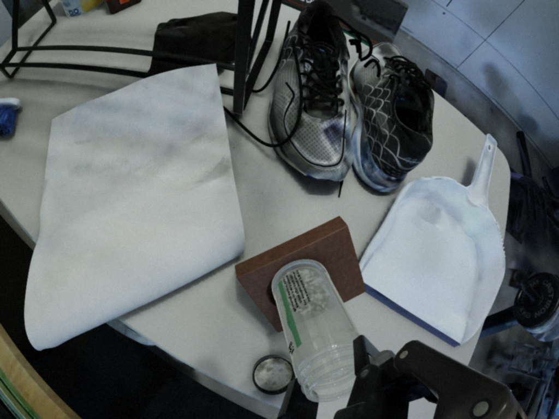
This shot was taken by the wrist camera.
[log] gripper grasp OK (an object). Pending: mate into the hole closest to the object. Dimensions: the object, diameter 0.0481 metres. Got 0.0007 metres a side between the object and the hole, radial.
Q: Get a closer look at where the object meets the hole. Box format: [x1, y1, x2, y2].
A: [150, 159, 410, 419]
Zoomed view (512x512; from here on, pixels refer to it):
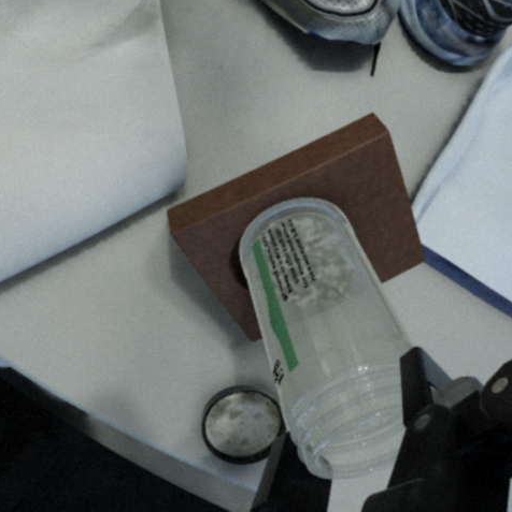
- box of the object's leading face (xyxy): [238, 195, 348, 282]
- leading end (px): [294, 241]
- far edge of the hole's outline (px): [299, 288]
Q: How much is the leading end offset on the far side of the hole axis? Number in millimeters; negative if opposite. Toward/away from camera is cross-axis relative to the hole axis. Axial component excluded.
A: -7.8
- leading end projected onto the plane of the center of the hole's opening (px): [293, 238]
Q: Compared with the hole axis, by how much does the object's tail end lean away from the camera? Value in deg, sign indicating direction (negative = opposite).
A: -2.1
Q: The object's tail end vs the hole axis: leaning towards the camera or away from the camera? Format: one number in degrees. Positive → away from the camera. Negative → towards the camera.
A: -2.1
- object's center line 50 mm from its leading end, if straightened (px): [332, 331]
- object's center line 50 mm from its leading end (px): [330, 329]
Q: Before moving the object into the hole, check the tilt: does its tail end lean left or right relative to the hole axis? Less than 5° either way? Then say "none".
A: none
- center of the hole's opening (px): [285, 255]
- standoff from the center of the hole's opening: 2.0 mm
